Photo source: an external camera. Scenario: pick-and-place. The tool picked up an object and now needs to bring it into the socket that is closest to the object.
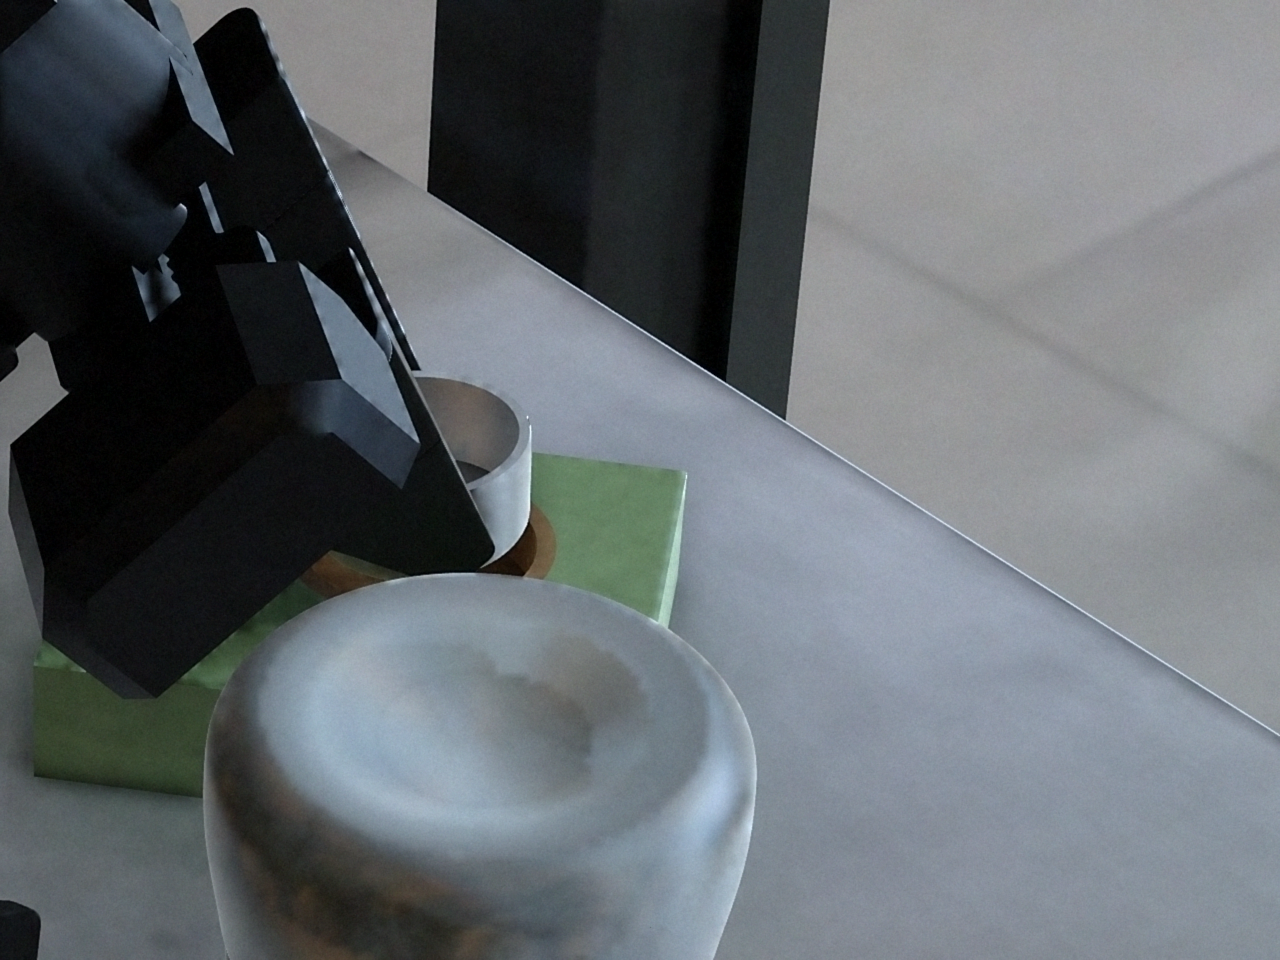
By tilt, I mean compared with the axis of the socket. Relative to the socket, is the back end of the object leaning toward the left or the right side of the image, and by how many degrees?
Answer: Toward the left side, 5 degrees
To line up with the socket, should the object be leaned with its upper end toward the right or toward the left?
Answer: Its upper end should be leaned toward the right.
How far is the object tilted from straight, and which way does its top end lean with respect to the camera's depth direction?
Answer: 2 degrees, top end toward the camera
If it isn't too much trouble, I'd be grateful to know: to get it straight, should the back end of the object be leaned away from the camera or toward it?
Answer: Away
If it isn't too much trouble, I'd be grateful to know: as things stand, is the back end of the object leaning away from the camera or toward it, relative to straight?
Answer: Toward
